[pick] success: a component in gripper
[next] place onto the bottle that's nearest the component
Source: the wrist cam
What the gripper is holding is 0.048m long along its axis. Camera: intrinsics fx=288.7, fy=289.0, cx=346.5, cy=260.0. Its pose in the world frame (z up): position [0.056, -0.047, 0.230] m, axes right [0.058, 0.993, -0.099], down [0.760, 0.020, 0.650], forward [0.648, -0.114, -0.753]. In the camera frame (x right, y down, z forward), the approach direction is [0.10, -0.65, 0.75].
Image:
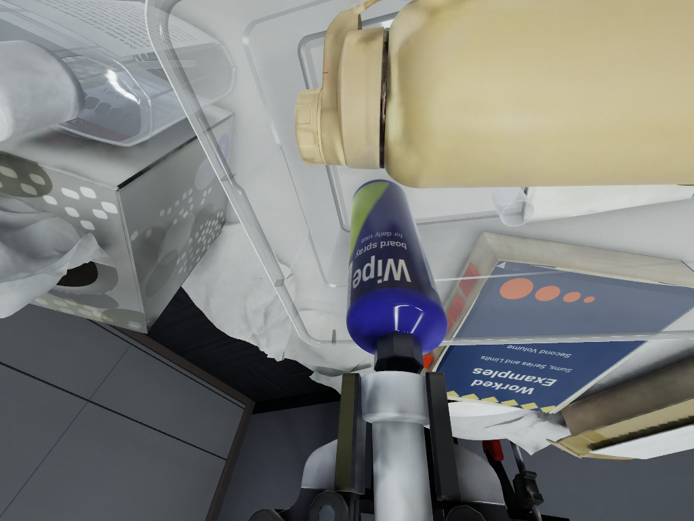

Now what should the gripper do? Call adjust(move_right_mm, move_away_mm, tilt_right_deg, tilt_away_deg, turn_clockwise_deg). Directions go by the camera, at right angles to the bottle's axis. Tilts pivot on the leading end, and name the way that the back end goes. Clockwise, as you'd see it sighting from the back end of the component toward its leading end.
adjust(1.8, 7.9, 0, -13, 0)

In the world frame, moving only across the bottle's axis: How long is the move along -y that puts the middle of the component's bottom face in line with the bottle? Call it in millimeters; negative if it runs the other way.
-2.3

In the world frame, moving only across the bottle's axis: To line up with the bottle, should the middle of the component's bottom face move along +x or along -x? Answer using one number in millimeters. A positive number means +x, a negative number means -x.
7.8

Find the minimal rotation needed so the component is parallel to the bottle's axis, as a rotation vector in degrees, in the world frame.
[1, -13, 0]

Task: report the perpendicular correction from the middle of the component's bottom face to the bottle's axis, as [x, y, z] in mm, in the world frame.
[7.8, 2.3, 0.0]

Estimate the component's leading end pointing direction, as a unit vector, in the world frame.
[-0.23, -0.02, -0.97]
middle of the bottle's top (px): [398, 368]
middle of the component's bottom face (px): [394, 379]
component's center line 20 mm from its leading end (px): [396, 435]
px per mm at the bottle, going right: 2.2
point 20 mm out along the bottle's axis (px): [399, 414]
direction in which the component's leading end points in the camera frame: [0.06, -0.81, 0.59]
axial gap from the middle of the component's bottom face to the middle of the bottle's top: 9.7 mm
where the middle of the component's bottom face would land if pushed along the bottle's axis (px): [393, 358]
